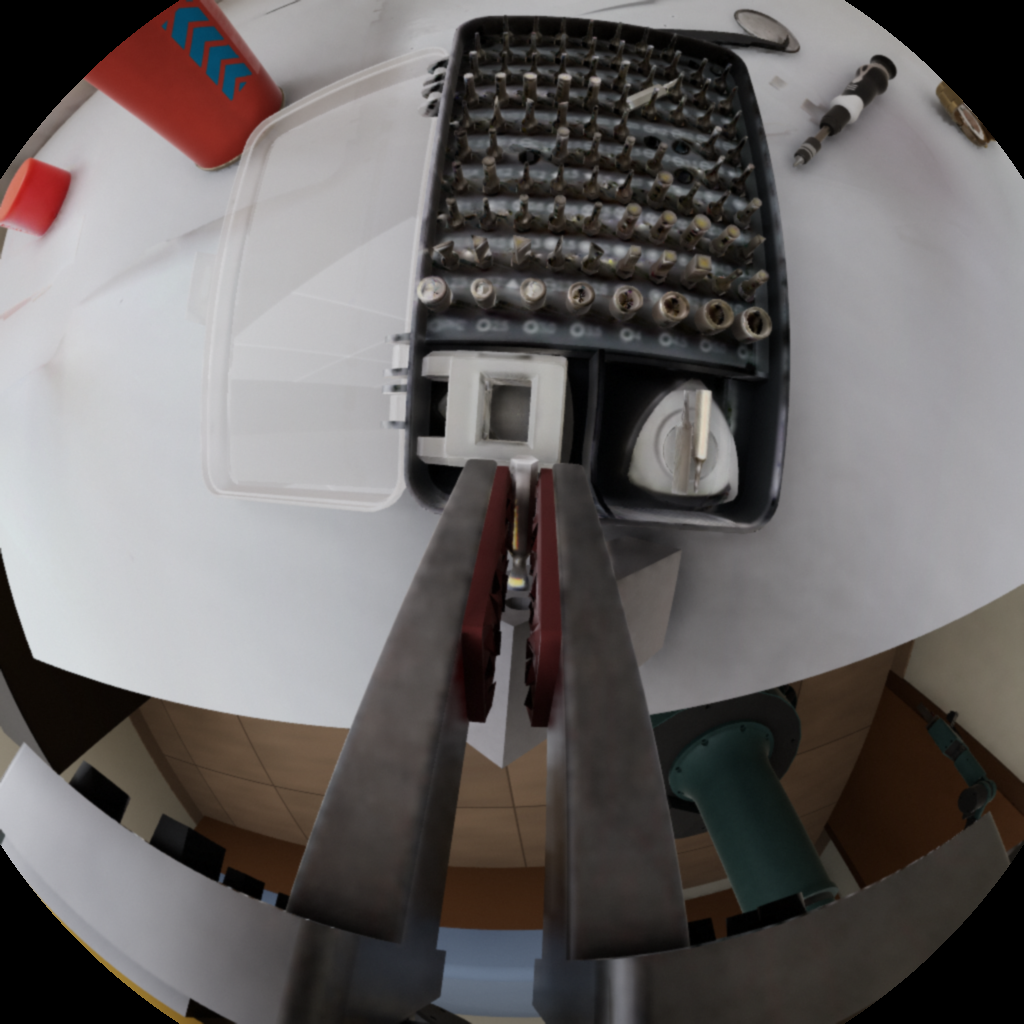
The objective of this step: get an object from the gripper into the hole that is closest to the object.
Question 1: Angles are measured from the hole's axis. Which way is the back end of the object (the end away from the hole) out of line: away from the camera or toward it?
Toward it
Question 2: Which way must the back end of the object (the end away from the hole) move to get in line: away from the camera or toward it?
Away from the camera
